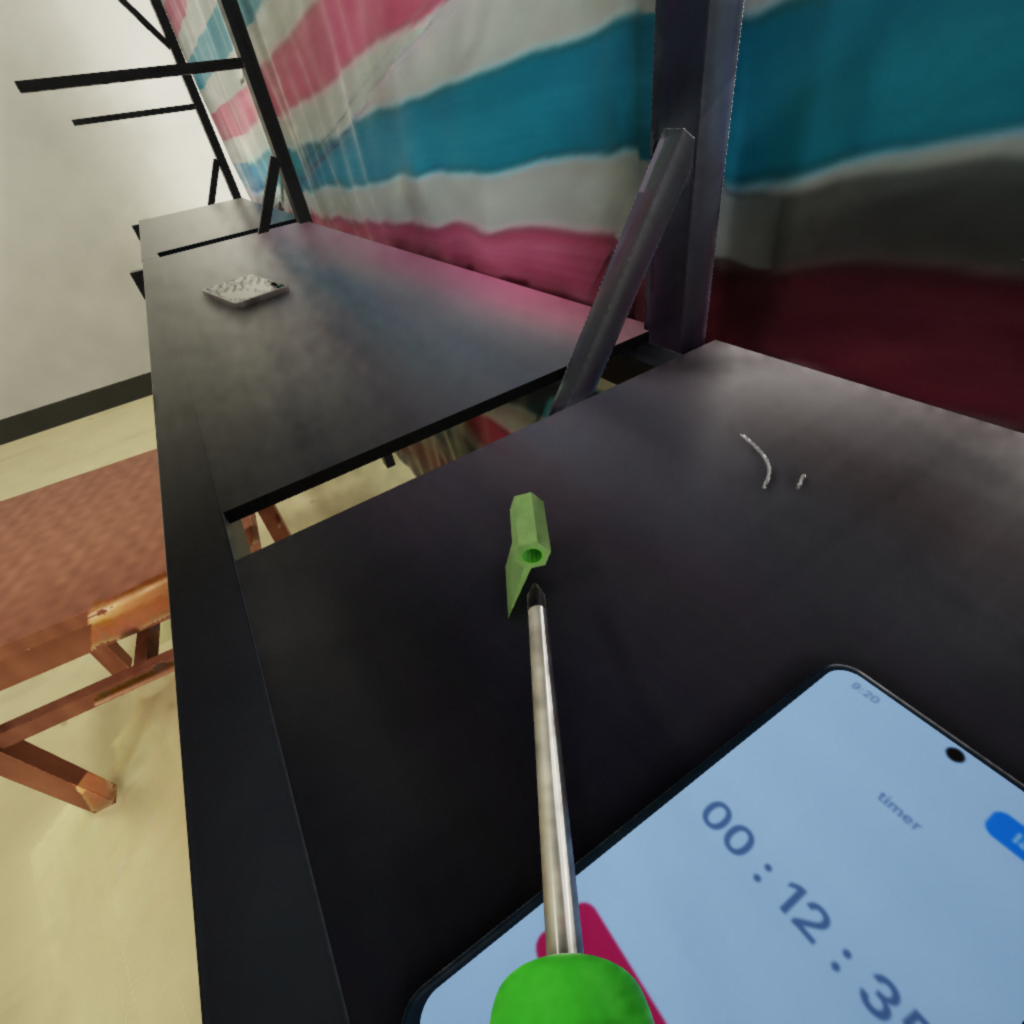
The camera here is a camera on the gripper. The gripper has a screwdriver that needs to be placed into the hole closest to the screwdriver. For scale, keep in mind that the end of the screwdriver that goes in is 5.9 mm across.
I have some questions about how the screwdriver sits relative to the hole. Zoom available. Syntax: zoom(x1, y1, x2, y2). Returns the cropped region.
zoom(450, 480, 610, 640)
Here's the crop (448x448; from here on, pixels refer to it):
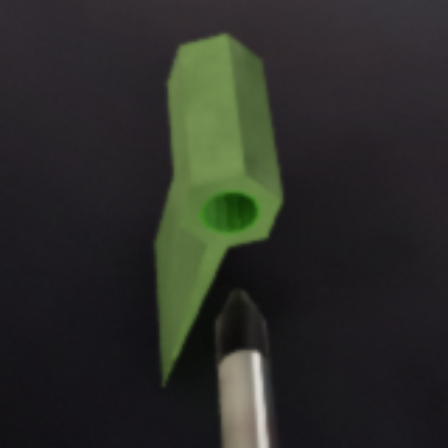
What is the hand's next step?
Swing the screwdriver's rear end 15° further from the camera, pivoting on its leading end. Move the screwdriver 5.6 mm further from the camera. Then guide it straight in.
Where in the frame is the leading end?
x=238, y=294
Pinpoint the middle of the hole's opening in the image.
x=230, y=212
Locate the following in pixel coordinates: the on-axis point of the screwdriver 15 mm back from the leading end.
x=243, y=366
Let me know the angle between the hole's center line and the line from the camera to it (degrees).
45
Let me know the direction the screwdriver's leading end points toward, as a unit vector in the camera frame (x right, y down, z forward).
[0.00, -0.41, 0.91]
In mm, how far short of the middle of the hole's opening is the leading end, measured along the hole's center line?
19.8 mm
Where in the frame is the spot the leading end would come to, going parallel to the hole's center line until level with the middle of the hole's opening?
x=225, y=182
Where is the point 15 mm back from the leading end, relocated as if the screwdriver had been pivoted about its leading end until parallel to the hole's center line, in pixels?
x=249, y=392
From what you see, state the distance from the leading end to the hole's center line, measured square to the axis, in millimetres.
5.6
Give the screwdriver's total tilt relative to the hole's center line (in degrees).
15
